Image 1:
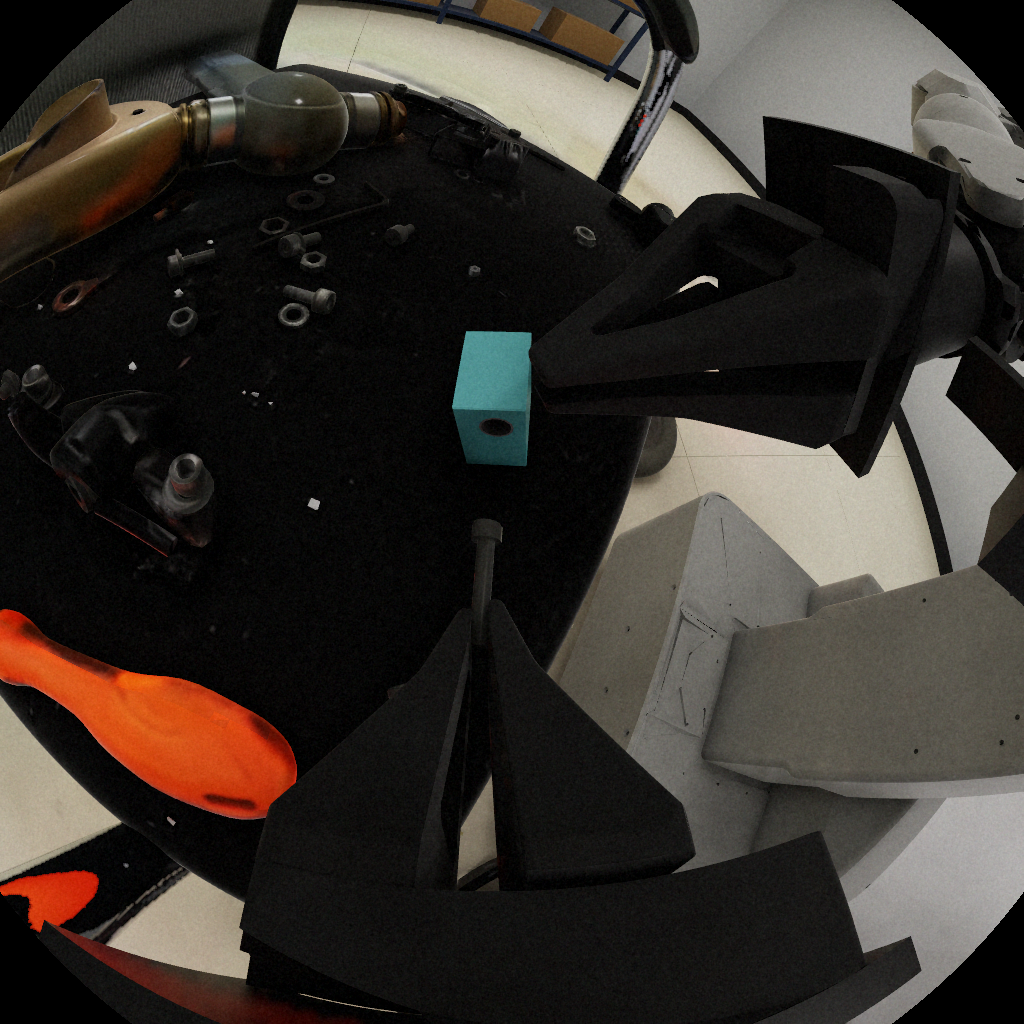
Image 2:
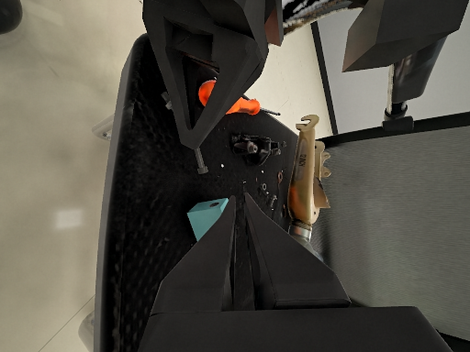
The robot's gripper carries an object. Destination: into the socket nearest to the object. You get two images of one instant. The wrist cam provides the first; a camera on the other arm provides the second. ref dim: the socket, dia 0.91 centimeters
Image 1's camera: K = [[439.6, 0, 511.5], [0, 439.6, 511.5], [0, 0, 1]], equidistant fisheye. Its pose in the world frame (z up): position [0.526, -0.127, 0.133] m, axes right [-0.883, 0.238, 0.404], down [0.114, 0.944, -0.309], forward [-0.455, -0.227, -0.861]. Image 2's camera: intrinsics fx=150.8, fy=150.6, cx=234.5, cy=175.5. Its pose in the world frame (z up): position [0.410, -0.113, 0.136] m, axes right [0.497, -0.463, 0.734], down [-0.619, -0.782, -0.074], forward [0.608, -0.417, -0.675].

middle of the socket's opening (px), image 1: (496, 427)
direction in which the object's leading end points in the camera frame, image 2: [0.23, 0.95, 0.21]
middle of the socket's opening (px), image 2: (214, 204)
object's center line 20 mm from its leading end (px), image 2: (197, 150)
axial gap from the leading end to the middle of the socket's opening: 30.4 mm
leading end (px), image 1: (487, 523)
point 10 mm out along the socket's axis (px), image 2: (211, 194)
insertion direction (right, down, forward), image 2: [0.27, 0.94, 0.19]
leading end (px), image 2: (203, 173)
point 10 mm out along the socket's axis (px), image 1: (493, 456)
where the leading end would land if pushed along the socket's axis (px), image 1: (497, 428)
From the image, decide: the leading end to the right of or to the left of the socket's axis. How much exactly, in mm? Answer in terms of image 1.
right, 0.4 mm
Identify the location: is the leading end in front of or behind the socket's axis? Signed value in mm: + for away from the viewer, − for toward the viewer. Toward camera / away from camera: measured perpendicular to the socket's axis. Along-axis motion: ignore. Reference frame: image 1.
+0.1
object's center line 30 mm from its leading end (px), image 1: (477, 634)
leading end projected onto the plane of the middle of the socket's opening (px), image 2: (214, 204)
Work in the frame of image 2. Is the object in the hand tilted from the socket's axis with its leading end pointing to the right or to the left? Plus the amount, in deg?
left, 2°
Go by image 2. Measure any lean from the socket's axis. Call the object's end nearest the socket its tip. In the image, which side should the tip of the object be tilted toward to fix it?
Right
